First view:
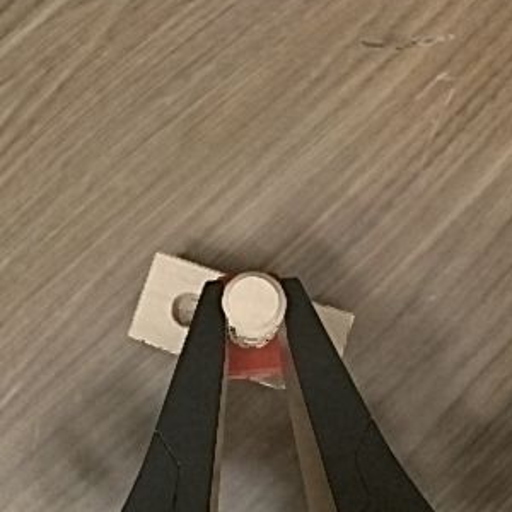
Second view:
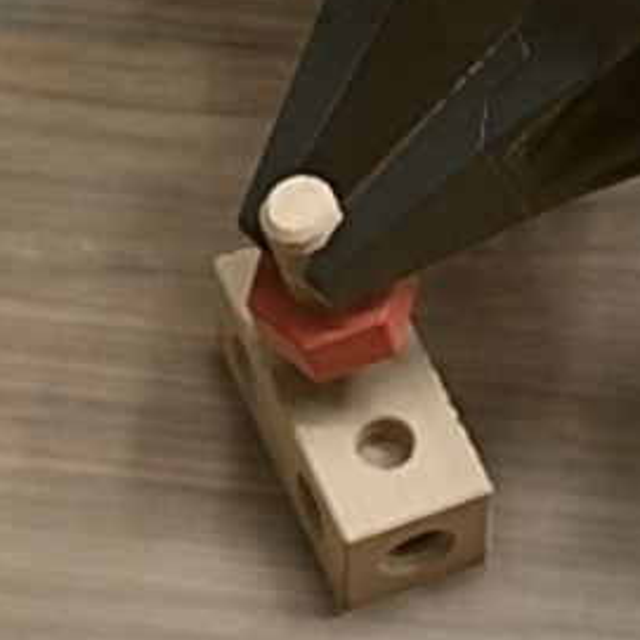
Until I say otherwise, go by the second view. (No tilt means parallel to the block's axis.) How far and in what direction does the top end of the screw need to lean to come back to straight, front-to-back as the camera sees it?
2° away from the camera
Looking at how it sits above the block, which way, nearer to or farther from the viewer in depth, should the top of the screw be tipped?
Away from the viewer
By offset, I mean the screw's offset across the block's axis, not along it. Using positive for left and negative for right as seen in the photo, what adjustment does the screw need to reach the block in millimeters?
-1.9 mm
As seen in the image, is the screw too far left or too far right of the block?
Too far left
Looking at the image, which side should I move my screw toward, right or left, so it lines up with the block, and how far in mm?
Right, 1.9 mm
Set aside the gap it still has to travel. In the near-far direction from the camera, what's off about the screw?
It's too far from the camera.
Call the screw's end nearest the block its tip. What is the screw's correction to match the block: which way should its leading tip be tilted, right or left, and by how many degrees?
Left, 12 degrees
